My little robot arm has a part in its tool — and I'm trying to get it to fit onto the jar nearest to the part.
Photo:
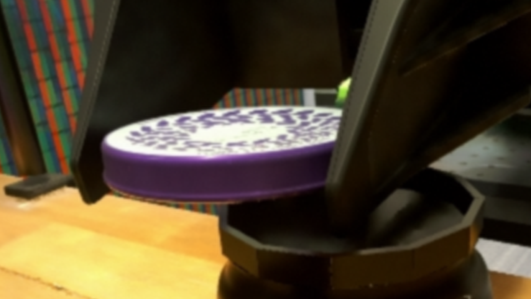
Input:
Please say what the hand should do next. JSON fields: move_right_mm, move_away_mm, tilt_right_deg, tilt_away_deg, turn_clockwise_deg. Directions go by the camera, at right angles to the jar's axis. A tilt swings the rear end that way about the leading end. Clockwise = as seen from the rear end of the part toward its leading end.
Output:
{"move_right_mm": 24.1, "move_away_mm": -13.5, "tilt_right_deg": -2, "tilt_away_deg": -4, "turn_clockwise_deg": 0}
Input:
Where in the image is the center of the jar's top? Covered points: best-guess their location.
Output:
x=345, y=199
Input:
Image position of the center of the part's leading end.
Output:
x=241, y=164
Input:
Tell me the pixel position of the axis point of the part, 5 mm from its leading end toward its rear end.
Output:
x=239, y=144
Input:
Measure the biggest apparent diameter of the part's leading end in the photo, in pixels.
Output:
275 px
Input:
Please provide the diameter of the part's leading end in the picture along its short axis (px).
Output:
64 px
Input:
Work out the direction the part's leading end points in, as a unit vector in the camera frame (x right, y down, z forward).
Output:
[0.06, 0.92, 0.39]
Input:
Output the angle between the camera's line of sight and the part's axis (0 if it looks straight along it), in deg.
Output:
77°
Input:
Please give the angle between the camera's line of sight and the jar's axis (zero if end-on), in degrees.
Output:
69°
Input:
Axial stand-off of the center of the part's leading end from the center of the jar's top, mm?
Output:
6 mm
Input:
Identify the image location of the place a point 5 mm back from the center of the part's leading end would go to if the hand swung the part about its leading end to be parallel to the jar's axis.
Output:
x=238, y=144
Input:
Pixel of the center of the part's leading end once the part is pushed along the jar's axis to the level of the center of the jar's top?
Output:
x=244, y=189
